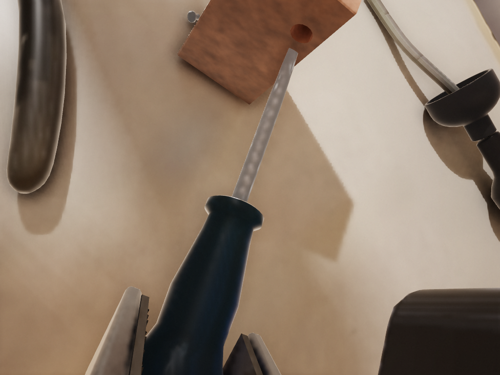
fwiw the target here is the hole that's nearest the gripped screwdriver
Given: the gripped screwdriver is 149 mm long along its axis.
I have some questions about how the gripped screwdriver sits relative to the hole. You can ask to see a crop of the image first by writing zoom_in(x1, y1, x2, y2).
zoom_in(200, 0, 350, 150)
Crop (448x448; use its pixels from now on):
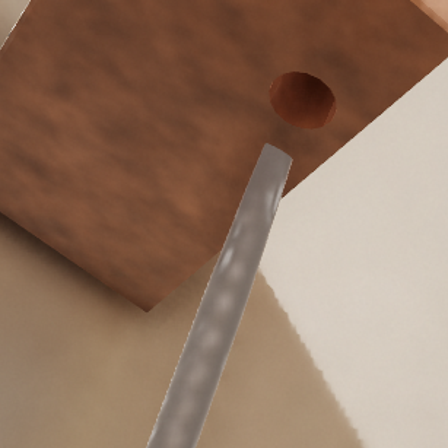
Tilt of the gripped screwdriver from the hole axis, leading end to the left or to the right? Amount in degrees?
3° left
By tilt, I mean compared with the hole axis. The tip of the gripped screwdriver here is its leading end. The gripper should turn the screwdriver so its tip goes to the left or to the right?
So the tip goes to the right.
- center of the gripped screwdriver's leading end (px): [278, 151]
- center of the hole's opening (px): [302, 101]
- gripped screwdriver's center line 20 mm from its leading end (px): [233, 276]
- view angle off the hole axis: 44°
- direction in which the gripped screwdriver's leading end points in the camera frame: [0.31, -0.87, 0.39]
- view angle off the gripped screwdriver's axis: 47°
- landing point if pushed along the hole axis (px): [301, 100]
